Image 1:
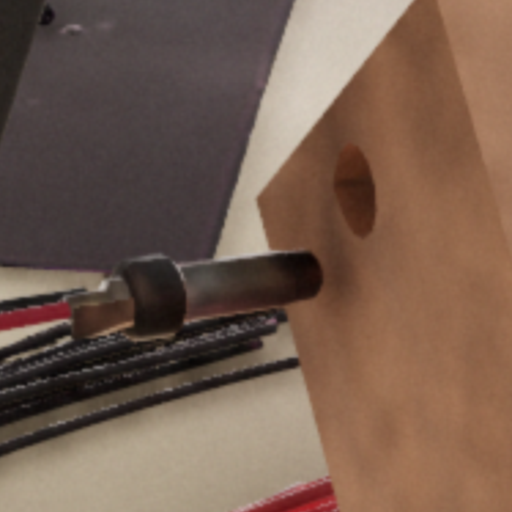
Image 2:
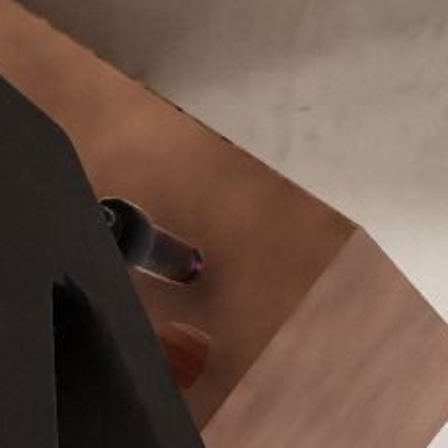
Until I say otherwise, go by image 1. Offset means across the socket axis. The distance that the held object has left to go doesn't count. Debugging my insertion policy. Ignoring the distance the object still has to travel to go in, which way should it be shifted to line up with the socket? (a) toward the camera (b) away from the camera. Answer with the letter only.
a
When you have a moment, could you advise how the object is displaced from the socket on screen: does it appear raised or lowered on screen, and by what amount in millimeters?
Lowered, 5.3 mm
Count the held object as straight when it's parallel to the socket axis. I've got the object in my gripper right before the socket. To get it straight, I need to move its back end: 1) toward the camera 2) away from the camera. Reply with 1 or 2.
2
